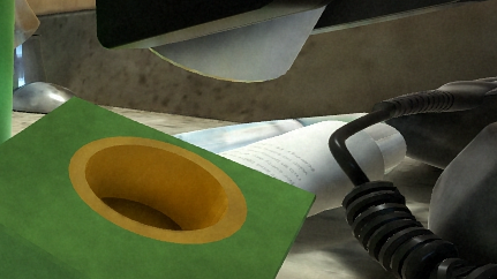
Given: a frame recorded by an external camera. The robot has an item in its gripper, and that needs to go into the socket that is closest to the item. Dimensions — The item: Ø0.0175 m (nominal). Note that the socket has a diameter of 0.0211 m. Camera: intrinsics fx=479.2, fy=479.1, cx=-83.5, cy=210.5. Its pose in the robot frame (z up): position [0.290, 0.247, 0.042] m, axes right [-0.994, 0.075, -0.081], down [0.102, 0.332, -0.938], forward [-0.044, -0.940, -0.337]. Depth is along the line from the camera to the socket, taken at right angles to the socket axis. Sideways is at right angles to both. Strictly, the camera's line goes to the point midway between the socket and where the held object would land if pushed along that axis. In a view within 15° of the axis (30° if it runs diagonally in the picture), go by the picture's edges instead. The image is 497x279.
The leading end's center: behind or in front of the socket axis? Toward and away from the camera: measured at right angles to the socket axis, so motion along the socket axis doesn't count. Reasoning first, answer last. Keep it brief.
Leading end at x=208, y=46, socket at x=154, y=183
Gap along the axis ≈ 22.6 mm
Pushed straight in, it lands at x=142, y=191
Its miss has a component of 12.2 px toward the viewer
Scale that way ≈ 3.72 px/mm
Offset = 12.2 / 3.72 = 3.3 mm
Final answer: In front

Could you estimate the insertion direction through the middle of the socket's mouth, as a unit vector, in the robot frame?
[0.08, -0.39, -0.92]

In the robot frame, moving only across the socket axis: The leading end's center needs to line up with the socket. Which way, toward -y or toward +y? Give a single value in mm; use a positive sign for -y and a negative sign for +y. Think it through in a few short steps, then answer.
Move to the right ≈ 1.0 mm, along [-0.78, 0.55, -0.30]
Move away from the viewer ≈ 3.3 mm, along [-0.62, -0.74, 0.25]
y: 1.0 × 0.55 + 3.3 × -0.74 = -1.9 mm
Final answer: 1.9

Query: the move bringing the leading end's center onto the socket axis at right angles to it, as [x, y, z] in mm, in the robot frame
[-2.9, -1.8, 0.5]

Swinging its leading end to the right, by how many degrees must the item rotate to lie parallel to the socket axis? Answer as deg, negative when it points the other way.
4

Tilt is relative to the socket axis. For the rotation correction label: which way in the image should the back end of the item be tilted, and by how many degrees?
Left, 4°

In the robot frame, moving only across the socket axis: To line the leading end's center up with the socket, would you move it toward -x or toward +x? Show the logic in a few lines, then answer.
Move to the right ≈ 1.0 mm, along [-0.78, 0.55, -0.30]
Move away from the viewer ≈ 3.3 mm, along [-0.62, -0.74, 0.25]
x: 1.0 × -0.78 + 3.3 × -0.62 = -2.8 mm
Final answer: -x

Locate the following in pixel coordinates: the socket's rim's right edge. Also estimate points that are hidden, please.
x=228, y=209

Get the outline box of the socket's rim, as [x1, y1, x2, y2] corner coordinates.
[85, 144, 228, 230]

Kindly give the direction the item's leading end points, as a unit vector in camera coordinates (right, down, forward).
[-0.08, 0.70, 0.71]

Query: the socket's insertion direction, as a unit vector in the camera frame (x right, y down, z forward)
[-0.03, 0.74, 0.67]

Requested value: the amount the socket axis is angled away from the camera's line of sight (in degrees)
57
